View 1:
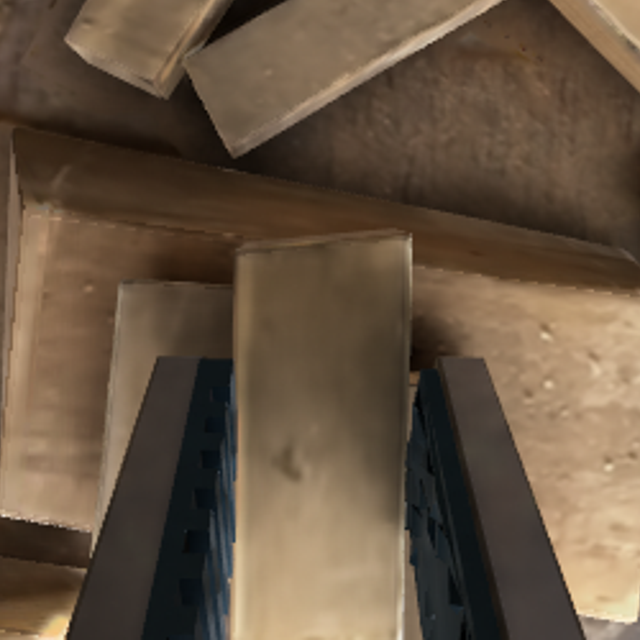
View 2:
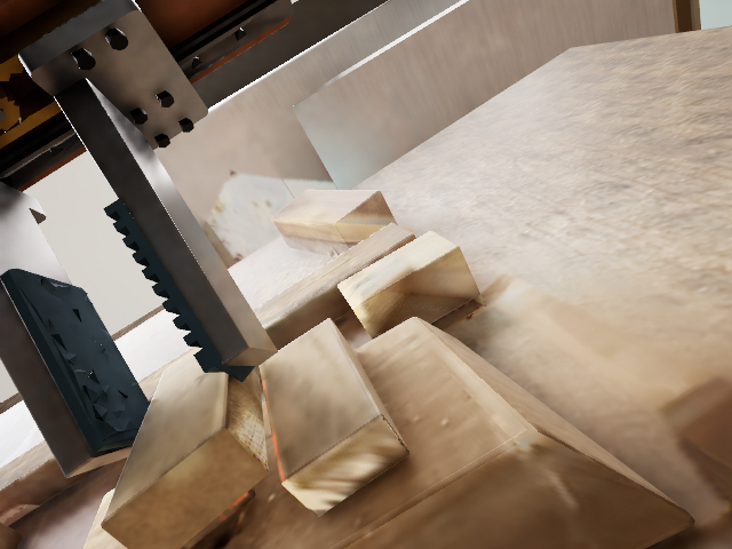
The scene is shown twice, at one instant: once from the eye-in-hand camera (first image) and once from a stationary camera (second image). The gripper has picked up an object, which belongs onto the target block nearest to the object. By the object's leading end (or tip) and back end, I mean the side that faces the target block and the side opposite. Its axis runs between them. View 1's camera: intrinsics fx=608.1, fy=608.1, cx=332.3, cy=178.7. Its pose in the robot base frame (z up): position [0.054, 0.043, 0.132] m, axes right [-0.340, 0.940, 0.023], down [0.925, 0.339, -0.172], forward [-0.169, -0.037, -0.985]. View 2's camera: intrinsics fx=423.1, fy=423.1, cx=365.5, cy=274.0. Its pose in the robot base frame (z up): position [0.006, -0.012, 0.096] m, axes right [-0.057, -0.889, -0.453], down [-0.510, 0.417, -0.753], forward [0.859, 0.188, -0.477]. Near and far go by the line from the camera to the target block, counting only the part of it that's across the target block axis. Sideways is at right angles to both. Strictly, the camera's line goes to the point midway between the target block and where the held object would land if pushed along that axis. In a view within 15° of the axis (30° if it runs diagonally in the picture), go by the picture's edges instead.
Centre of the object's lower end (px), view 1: (317, 408)
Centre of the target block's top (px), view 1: (182, 426)
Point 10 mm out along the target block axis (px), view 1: (166, 442)
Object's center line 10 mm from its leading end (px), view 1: (319, 436)
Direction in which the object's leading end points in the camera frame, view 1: [-0.04, 0.02, 1.00]
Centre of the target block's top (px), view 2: (309, 384)
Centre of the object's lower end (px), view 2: (221, 433)
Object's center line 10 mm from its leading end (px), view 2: (192, 402)
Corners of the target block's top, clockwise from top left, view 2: (257, 363), (329, 315), (384, 414), (278, 488)
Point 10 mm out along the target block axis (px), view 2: (286, 357)
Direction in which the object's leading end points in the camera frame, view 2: [0.52, 0.79, 0.34]
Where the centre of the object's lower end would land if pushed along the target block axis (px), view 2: (236, 447)
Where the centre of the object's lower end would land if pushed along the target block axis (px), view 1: (318, 401)
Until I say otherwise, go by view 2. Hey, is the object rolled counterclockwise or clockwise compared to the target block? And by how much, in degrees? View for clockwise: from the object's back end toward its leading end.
1.7° counterclockwise
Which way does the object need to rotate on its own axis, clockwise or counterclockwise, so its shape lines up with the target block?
Clockwise
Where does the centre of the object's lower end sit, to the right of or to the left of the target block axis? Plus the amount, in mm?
21.1 mm left
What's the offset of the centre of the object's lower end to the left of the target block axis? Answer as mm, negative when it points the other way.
+21.1
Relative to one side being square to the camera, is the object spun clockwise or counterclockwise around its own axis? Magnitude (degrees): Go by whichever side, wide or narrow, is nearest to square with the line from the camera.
23.0° clockwise
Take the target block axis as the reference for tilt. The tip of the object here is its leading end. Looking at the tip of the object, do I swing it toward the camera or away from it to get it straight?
Away
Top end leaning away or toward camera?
away
